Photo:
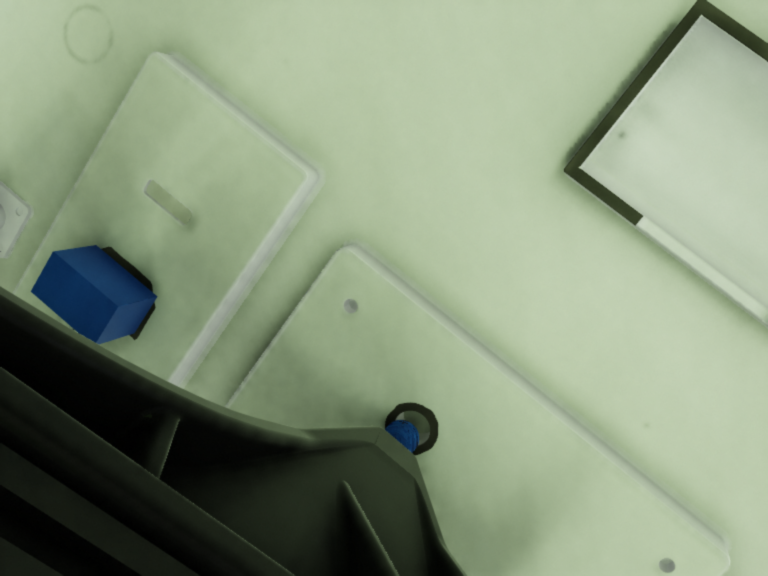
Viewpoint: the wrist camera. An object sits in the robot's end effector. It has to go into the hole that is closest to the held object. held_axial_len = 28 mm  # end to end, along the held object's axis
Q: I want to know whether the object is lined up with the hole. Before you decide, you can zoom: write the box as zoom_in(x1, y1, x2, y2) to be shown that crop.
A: zoom_in(340, 390, 450, 500)
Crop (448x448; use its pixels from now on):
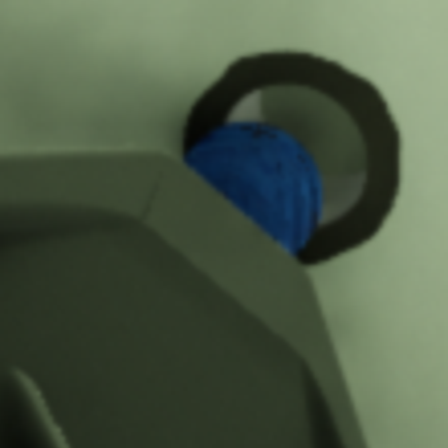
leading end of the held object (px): (253, 189)
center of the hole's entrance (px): (292, 158)
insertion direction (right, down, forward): [0.27, -0.15, 0.95]
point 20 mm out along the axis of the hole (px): (199, 284)
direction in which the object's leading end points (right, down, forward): [0.29, -0.13, 0.95]
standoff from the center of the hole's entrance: 1.1 mm
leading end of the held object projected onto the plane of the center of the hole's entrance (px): (257, 183)
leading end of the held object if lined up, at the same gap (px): (287, 164)
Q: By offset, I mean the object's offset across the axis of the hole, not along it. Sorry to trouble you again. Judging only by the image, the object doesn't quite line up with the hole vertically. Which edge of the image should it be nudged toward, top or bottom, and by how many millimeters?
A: Top, 1.7 mm
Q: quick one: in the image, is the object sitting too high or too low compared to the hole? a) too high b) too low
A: b
